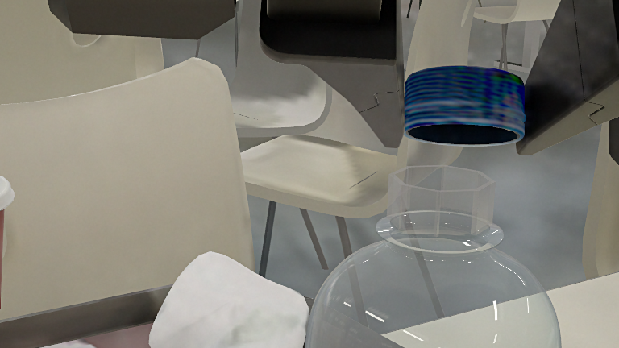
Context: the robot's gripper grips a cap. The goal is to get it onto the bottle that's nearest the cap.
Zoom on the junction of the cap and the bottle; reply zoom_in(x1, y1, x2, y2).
zoom_in(320, 10, 590, 280)
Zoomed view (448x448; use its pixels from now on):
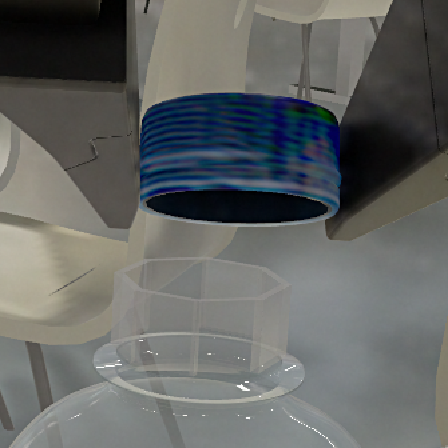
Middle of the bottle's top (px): (202, 278)
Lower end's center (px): (236, 208)
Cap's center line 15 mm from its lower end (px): (240, 118)
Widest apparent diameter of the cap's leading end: 203 px
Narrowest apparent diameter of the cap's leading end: 37 px
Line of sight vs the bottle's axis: 75°
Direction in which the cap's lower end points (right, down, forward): [-0.06, 0.99, -0.14]
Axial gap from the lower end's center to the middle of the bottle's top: 9.4 mm
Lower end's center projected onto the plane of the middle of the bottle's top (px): (232, 265)
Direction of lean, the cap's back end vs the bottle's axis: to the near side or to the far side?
Far side
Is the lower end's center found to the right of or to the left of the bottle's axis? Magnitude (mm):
Right, 4.7 mm
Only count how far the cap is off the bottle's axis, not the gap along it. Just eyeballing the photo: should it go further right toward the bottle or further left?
It should go further left.
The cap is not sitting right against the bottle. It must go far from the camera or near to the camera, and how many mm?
Near to the camera, by 9.4 mm.
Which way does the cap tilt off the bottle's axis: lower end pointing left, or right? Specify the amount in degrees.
Right, 1°
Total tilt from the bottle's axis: 23°
